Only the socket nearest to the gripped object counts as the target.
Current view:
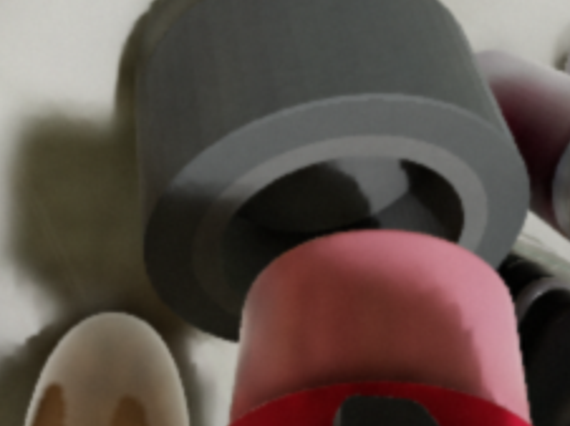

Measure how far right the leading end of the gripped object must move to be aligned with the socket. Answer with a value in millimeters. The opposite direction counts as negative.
-3
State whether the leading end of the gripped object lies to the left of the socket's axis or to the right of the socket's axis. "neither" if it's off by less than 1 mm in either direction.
right
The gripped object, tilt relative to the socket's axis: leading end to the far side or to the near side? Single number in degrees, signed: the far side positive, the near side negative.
6.3
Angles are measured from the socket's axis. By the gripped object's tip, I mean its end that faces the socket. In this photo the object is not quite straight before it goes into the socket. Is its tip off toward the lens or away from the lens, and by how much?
Away from the lens, 6.3°
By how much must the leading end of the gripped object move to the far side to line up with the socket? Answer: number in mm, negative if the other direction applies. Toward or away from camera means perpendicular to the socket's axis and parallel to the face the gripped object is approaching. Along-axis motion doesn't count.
11
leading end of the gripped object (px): x=378, y=317
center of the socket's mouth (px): x=343, y=244
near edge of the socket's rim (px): x=321, y=161
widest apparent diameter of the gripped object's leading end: 268 px
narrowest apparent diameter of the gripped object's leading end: 166 px
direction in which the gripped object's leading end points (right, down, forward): [0.01, -0.72, 0.70]
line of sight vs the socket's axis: 52.4 degrees
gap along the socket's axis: 27 mm
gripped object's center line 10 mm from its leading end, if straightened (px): x=390, y=364
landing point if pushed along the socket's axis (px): x=349, y=208
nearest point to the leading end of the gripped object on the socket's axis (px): x=370, y=351
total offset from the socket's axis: 12 mm
